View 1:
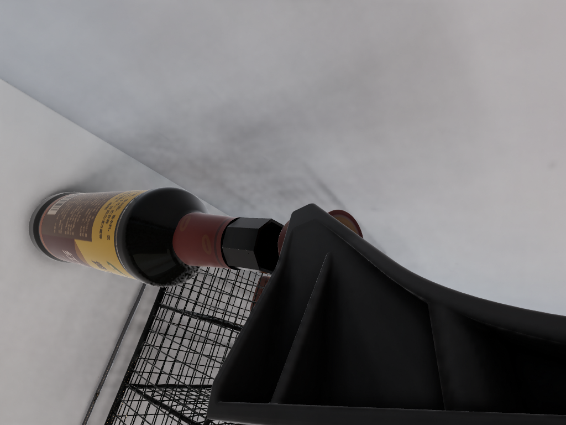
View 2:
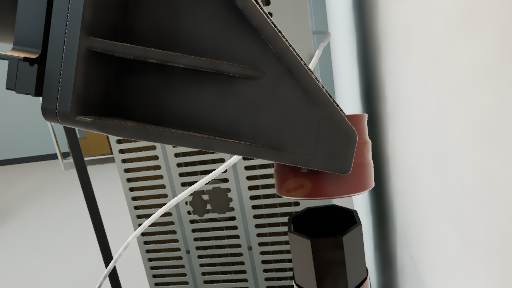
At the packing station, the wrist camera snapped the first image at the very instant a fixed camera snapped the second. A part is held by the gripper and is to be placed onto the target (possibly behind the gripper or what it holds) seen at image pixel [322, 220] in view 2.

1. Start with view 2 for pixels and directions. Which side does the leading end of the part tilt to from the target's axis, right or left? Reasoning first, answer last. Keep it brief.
Leading end at x=324, y=193
10 mm back along its center line: x=321, y=162
If it were straight, that would be at x=320, y=164
The difference has a component of 1.3 px right
At about 3.11 px/mm, that's 1.3 / 3.11 = 0.4 mm
Its back end leans asin(0.4 / 10) = 2° that way, so its leading end points left
Final answer: Left

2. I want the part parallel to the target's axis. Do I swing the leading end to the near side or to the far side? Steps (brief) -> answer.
If it were straight, the part would be seen about 66° from end-on
It's seen about 82° from end-on
Its back end leans 82 - 66 = 16° to the far side, so its leading end points to the near side
Final answer: Far side

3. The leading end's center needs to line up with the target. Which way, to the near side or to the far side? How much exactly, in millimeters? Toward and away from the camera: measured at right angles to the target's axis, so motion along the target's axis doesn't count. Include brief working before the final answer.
View 2: leading end at x=324, y=193, target at x=322, y=220
View 1: leading end at x=301, y=248, target at x=272, y=246
Let g be the gap along the axis, d the offset away from view 2's camera, and s the offset to the right in view 2
s ≈ 1.7 mm
In view 2 it looks 8.8 mm out along the axis: 0.89 g + 0.46 d = 8.8
In view 1 it looks 14.0 mm out along the axis: 0.79 g - 0.6 d + 0.14 s = 14.0
Solving: g = 12.9 mm, d = -5.9 mm
Final answer: Far side, 5.9 mm

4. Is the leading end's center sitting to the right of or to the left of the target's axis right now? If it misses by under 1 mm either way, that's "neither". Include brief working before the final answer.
Leading end at x=324, y=193, target at x=322, y=220
Gap along the axis ≈ 13.0 mm
Pushed straight on, it lands at x=328, y=228
Its miss has a component of 4.9 px right
Scale that way ≈ 2.93 px/mm
Offset = 4.9 / 2.93 = 1.7 mm
Final answer: Right
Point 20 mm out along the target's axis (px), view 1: x=307, y=250
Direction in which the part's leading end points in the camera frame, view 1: [-0.64, 0.12, 0.76]
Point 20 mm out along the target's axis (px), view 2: x=316, y=167
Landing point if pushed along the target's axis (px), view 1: x=279, y=246
